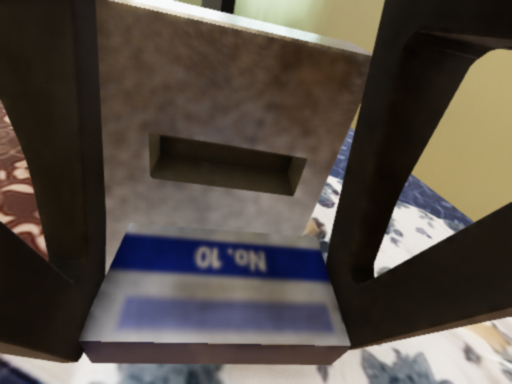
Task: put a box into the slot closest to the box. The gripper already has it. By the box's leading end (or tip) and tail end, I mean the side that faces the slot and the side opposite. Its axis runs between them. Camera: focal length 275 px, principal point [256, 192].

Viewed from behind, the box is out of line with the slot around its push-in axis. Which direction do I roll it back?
Clockwise
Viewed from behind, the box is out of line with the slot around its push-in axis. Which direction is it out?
Counterclockwise
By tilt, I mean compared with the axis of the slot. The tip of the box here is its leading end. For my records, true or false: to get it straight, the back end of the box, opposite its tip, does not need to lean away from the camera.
True
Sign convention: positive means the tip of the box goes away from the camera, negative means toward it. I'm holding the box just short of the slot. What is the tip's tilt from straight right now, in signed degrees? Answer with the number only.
-5.4
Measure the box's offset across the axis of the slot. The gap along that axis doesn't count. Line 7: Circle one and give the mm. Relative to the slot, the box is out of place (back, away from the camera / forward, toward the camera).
Back, away from the camera, 3.7 mm
